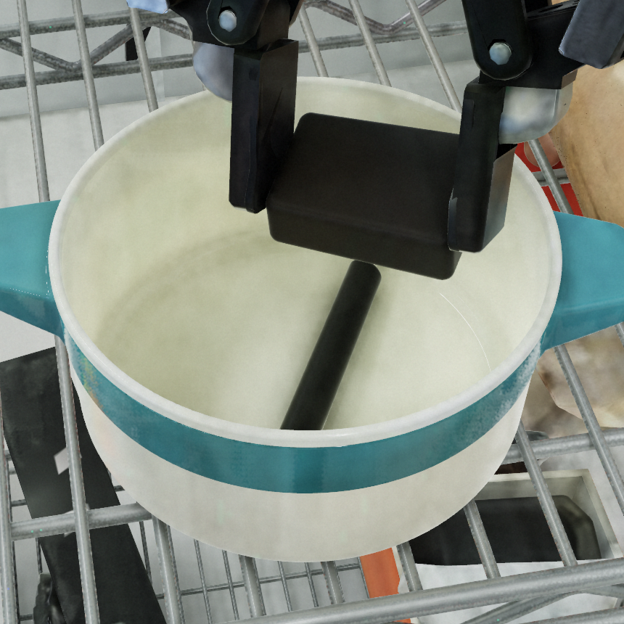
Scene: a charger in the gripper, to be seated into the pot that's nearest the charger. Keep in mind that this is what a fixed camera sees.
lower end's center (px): (377,213)
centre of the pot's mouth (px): (305,235)
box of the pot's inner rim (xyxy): [59, 82, 552, 427]
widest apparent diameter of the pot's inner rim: 493 px
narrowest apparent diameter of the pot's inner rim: 344 px
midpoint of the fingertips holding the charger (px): (362,230)
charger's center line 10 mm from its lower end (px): (375,182)
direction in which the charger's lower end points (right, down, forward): [0.10, 0.63, 0.77]
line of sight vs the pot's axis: 46°
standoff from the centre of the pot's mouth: 4.5 mm
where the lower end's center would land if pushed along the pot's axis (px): (376,226)
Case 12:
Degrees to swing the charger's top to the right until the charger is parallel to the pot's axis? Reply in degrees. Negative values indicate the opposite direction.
+5
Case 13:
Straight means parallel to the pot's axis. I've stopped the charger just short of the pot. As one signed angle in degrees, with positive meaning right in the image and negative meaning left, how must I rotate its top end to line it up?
5°
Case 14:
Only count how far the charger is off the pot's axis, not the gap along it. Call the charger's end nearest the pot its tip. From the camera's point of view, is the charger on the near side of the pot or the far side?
The far side.
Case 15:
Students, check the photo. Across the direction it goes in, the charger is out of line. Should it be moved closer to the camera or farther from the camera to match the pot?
Closer
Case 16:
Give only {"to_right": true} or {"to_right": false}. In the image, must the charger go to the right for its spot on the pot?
{"to_right": false}
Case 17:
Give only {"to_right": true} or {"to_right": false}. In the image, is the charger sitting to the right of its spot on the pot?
{"to_right": true}
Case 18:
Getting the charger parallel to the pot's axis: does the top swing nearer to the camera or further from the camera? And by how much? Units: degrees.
1° further
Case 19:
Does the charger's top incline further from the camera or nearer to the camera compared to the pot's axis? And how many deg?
1° nearer
